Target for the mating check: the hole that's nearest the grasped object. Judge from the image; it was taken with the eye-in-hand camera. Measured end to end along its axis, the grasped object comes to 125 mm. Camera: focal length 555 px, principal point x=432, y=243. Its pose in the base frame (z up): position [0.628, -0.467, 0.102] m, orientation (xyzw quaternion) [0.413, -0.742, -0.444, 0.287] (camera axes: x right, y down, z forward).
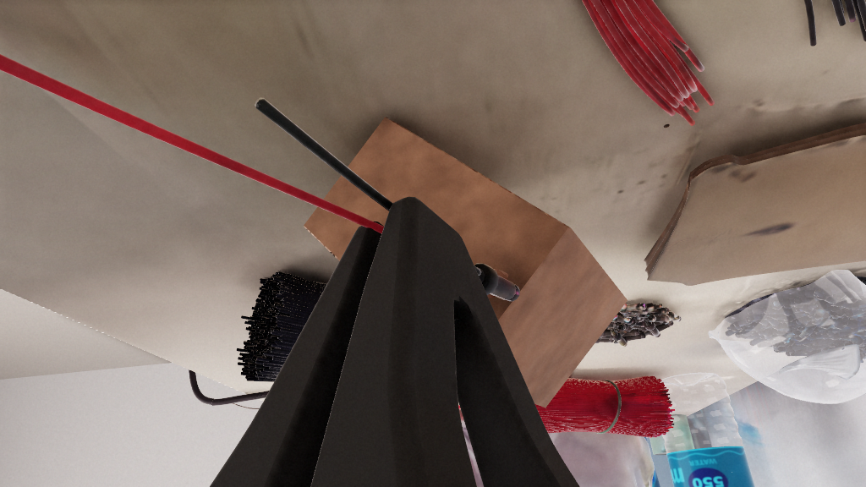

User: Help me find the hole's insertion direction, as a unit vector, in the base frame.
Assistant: [-1.00, 0.00, 0.00]
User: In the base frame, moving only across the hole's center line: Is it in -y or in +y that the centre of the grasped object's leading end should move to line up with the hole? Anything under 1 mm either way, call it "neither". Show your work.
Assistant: Move right ≈ -4.9 mm, along [0.00, -1.00, 0.07]
Move down in the image ≈ -3.8 mm, along [0.00, 0.07, 1.00]
y: -4.9 × -1.0 + -3.8 × 0.07 = 4.6 mm
So: +y
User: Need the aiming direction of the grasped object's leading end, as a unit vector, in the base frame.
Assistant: [-1.00, -0.08, -0.06]
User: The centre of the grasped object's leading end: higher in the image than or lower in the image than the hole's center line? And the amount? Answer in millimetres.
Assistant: lower, 3.8 mm
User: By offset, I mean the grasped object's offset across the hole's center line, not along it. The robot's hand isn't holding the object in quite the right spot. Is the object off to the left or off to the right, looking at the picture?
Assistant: It's off to the right.
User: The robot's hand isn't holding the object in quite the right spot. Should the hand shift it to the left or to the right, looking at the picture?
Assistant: It should shift it to the left.
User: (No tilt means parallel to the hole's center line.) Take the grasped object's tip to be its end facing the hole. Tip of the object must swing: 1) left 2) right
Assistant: 1
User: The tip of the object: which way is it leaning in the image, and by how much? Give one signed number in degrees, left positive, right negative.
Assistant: -4°
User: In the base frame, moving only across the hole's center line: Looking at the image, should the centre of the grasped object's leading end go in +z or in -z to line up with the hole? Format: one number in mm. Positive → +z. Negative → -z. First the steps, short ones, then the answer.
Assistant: Move right ≈ -4.9 mm, along [0.00, -1.00, 0.07]
Move down in the image ≈ -3.8 mm, along [0.00, 0.07, 1.00]
z: -4.9 × 0.07 + -3.8 × 1.0 = -4.1 mm
So: -4.1
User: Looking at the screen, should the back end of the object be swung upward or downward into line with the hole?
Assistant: upward
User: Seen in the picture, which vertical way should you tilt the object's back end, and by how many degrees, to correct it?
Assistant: Up, 4°
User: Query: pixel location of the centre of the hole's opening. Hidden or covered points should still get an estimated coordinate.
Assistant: x=493, y=282
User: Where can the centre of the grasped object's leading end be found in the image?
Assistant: x=513, y=293
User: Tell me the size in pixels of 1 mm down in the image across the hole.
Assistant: 4.4
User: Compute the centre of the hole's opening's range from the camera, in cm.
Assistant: 12.0 cm
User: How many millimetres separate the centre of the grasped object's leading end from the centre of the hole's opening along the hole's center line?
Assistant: 1.5 mm
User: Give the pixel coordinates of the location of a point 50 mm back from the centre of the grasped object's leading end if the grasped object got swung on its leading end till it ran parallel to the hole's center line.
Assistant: x=372, y=187
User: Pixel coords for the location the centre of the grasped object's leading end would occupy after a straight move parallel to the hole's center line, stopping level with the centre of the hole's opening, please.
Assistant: x=516, y=295
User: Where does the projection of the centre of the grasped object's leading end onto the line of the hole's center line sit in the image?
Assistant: x=490, y=280
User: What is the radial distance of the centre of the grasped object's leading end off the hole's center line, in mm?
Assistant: 6.2 mm
